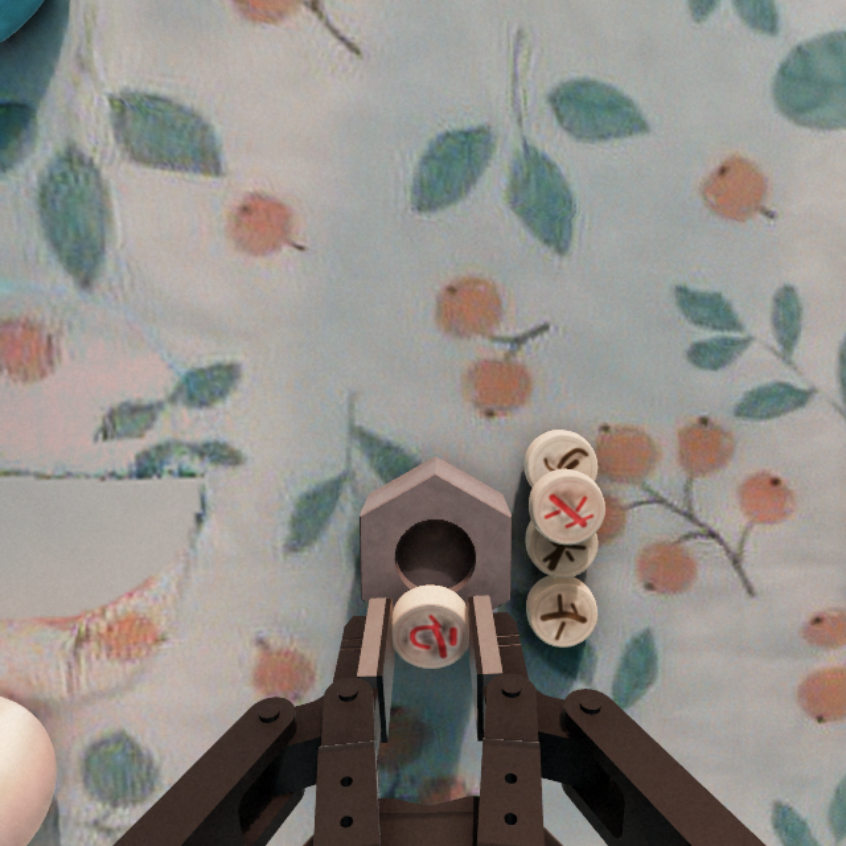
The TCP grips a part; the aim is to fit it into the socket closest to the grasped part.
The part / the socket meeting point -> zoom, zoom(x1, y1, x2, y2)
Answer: zoom(270, 500, 530, 760)
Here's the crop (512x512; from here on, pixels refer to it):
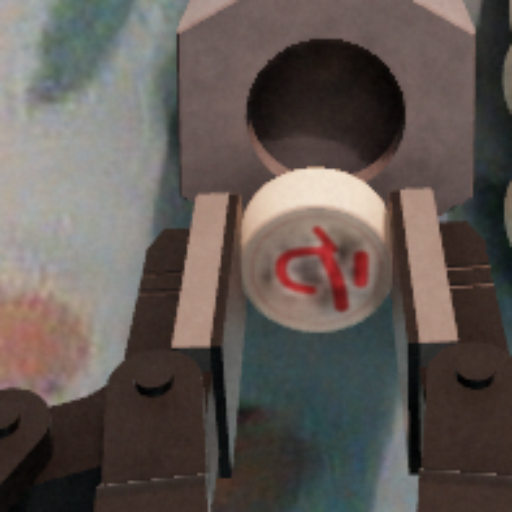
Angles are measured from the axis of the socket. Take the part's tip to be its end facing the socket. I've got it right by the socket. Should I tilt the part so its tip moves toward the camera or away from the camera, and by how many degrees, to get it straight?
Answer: Tip away from the camera, 12°
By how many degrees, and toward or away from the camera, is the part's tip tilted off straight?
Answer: 12 degrees, toward the camera.
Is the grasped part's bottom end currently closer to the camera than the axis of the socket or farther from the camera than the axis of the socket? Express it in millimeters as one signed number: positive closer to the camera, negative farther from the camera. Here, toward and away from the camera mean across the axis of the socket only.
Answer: -17
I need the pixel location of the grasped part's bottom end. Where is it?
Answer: (316, 230)
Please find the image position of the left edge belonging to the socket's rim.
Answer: (245, 114)
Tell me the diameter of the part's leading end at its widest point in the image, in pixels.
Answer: 152 px
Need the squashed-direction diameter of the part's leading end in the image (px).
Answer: 127 px
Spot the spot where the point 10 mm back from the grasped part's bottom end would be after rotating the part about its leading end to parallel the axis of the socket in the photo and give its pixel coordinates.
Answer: (315, 257)
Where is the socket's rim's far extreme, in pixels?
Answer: (324, 192)
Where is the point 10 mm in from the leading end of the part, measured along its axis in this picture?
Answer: (316, 270)
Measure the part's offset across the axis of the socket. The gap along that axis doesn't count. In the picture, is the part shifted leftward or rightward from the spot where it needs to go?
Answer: It's shifted leftward.
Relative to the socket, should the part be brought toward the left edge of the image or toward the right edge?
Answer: It should be brought toward the right edge.
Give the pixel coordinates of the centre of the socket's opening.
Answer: (325, 116)
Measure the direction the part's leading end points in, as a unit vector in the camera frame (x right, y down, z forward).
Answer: [0.01, -0.34, 0.94]
